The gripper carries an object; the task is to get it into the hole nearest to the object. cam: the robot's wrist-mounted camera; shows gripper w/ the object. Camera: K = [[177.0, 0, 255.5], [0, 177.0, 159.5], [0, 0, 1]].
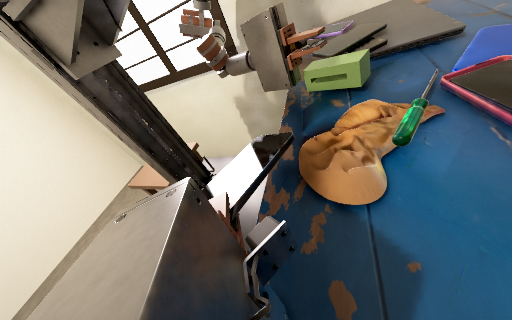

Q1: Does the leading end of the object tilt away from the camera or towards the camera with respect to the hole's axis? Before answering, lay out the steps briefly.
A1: If it were straight, the object would be seen about 58° from end-on
It's seen about 43° from end-on
Its rear end leans 58 - 43 = 15° towards the camera, so its leading end points away from the camera
So: away
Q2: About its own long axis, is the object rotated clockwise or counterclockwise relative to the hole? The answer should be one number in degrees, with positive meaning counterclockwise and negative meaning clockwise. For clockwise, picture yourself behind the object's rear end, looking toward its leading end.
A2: 6
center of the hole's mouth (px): (327, 78)
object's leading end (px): (276, 136)
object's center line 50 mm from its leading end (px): (259, 153)
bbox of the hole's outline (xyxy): [310, 73, 347, 83]
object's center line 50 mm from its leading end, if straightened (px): (256, 157)
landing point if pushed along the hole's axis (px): (327, 79)
